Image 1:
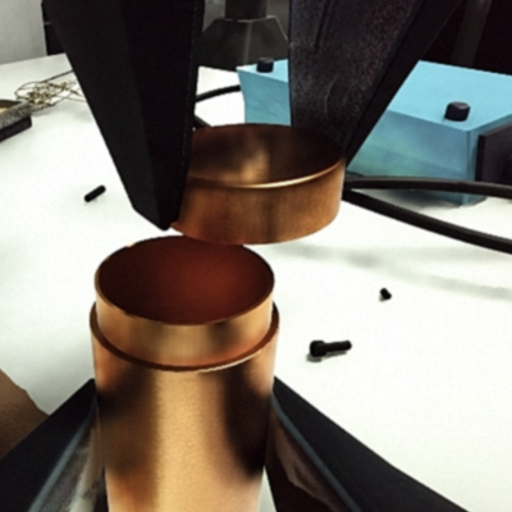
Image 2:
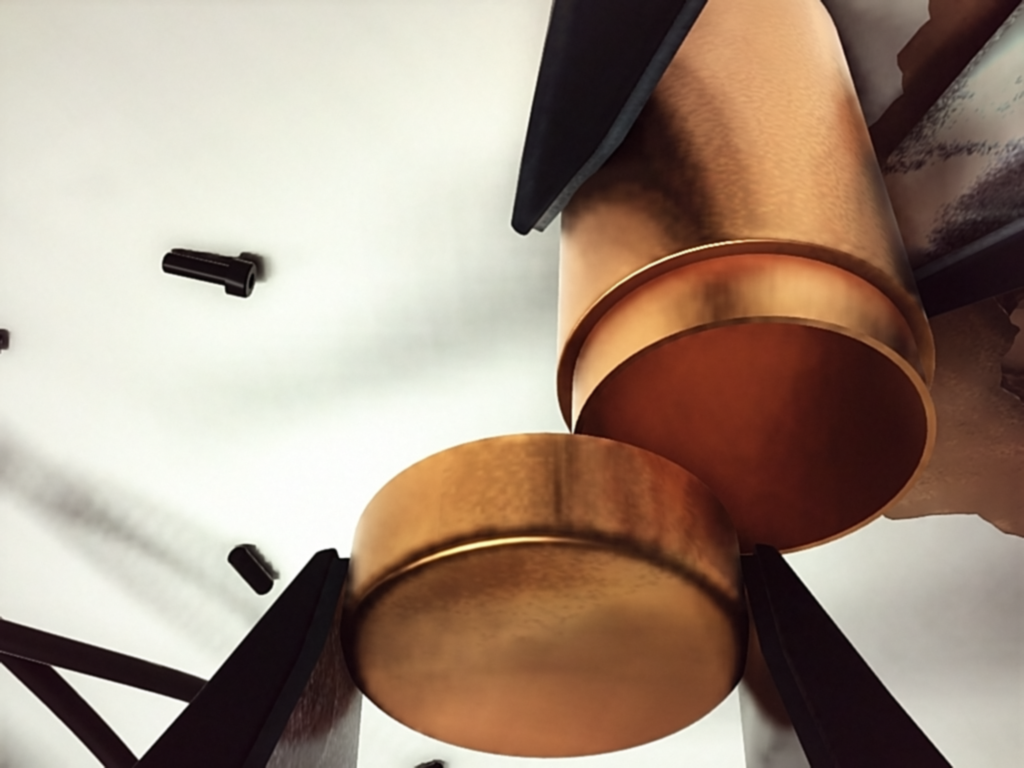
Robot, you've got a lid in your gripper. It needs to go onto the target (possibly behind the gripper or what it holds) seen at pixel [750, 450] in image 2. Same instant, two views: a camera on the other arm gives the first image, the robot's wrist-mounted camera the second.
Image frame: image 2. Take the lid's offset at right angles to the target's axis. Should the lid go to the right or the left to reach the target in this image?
The right

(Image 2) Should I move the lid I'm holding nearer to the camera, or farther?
I should move it nearer.

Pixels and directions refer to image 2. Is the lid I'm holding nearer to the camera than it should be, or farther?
It's farther than it should be.

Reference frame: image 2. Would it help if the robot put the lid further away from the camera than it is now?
No
